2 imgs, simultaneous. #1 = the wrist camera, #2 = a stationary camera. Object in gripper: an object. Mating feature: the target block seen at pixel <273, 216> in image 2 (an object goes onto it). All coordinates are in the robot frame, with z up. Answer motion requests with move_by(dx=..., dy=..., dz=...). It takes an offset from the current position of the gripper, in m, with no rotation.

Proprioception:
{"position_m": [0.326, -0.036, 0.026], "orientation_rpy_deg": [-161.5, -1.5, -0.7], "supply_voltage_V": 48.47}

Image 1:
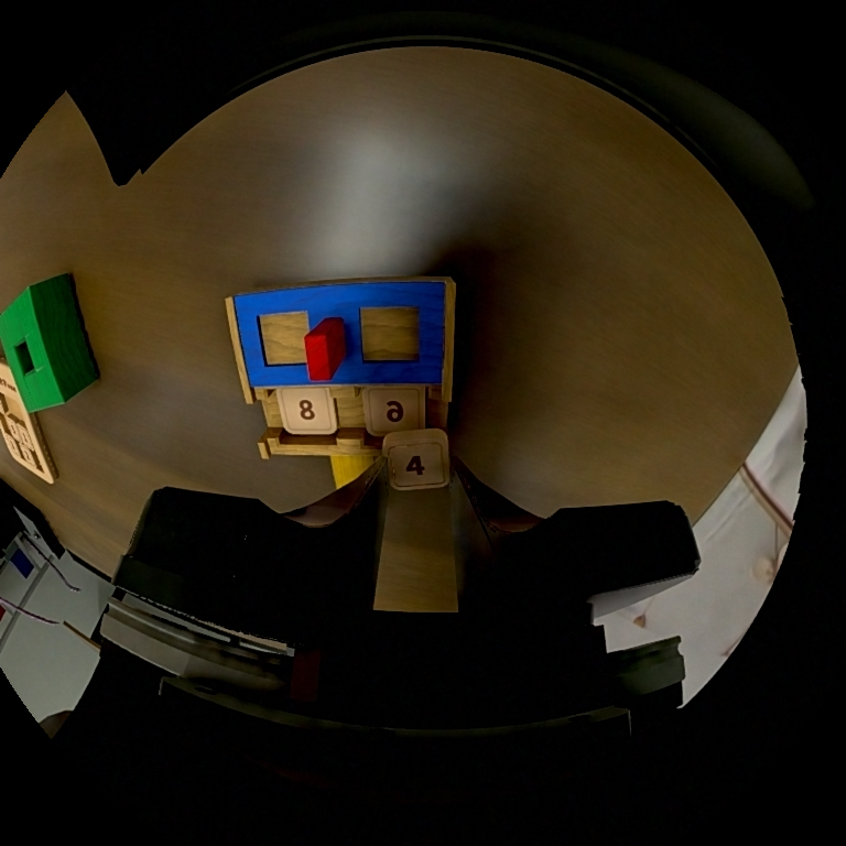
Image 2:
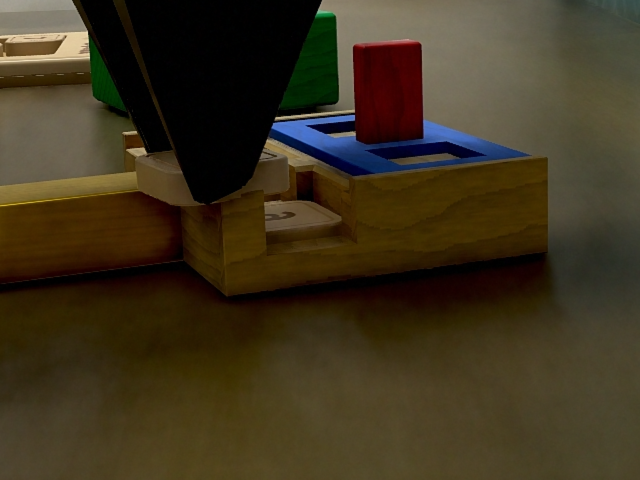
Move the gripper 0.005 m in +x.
move_by(dx=0.005, dy=0.000, dz=0.000)
